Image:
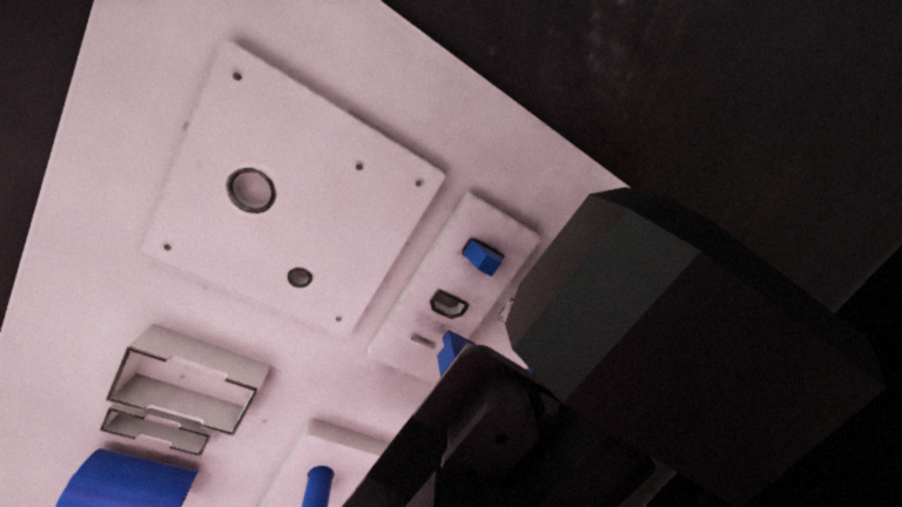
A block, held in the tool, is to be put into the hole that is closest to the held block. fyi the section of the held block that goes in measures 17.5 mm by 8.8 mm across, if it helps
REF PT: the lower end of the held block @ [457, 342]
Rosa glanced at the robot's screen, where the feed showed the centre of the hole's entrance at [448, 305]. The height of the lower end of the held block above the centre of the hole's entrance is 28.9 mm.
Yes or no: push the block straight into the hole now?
No. Twist the block 4 deg counterclockwise, as seen from its tail end. Shift the block 5.6 mm to the near side. Then guide it straight in.
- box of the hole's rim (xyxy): [434, 293, 464, 315]
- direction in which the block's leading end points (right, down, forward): [-0.14, -0.38, 0.91]
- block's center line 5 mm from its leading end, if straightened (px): [458, 348]
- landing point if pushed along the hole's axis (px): [449, 313]
